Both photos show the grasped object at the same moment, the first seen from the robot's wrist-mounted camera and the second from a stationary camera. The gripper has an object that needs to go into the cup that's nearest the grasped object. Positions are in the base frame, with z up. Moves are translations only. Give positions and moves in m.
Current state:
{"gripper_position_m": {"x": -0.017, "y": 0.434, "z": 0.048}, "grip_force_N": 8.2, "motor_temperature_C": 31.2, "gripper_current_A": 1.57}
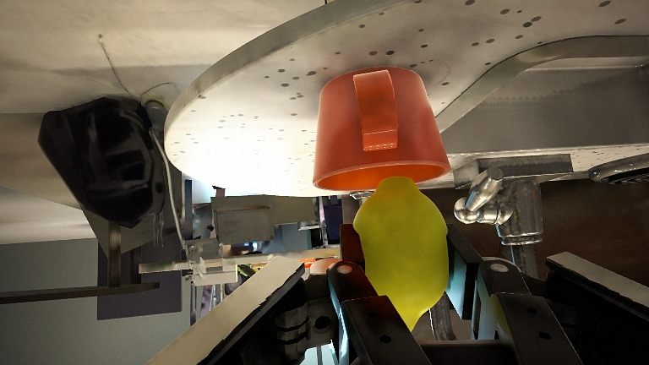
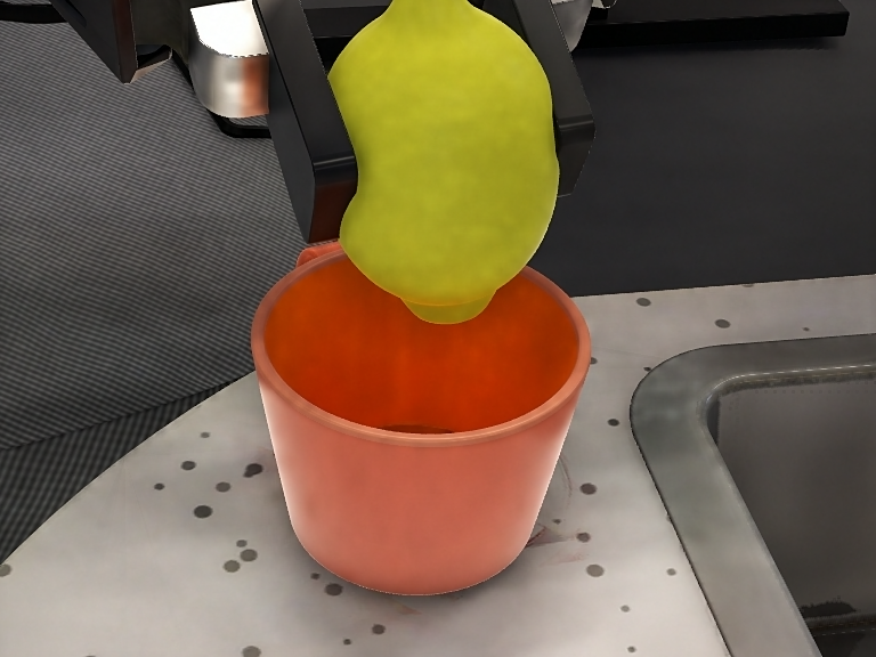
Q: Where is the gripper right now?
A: {"x": -0.017, "y": 0.434, "z": 0.048}

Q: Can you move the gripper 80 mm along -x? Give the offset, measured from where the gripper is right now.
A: {"x": -0.080, "y": 0.000, "z": 0.000}
